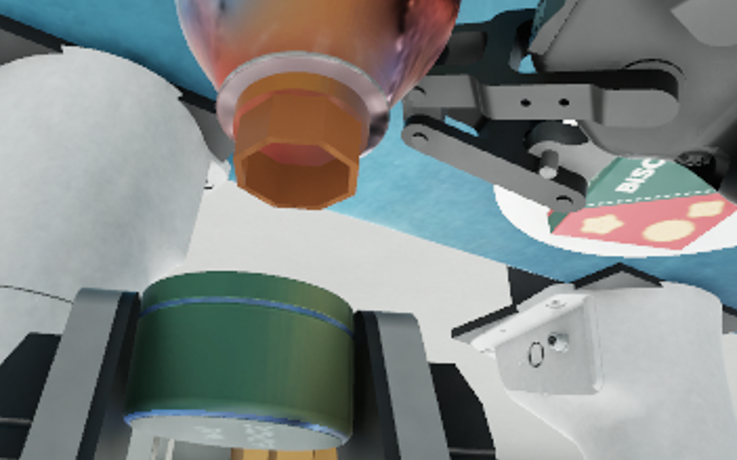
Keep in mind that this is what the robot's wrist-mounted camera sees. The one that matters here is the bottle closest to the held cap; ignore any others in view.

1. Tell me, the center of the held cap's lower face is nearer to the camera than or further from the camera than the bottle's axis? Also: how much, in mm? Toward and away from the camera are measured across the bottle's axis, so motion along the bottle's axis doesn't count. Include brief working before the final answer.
Leading end at (247, 309), bottle at (295, 176)
Gap along the axis ≈ 29.3 mm
Pushed straight on, it lands at (270, 139)
Its miss has a component of 34.4 px nearer to the camera
Scale that way ≈ 3.46 px/mm
Offset = 34.4 / 3.46 = 9.9 mm
=> 9.9 mm nearer
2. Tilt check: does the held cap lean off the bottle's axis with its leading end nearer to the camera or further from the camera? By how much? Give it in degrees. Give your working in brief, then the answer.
If it were straight, the held cap would be seen about 68° from end-on
It's seen about 72° from end-on
Its back end leans 72 - 68 = 4° further from the camera, so its leading end points nearer to the camera
=> 4 degrees nearer
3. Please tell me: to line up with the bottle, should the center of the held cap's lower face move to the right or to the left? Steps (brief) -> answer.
Leading end at (247, 309), bottle at (295, 176)
Gap along the axis ≈ 29.3 mm
Pushed straight on, it lands at (270, 139)
Its miss has a component of 29.1 px to the left
Scale that way ≈ 5.88 px/mm
Offset = 29.1 / 5.88 = 4.9 mm
=> right
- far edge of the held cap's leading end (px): (246, 338)
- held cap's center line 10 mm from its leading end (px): (240, 387)
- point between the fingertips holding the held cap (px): (240, 386)
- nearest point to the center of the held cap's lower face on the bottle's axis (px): (279, 339)
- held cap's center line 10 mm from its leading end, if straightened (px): (238, 385)
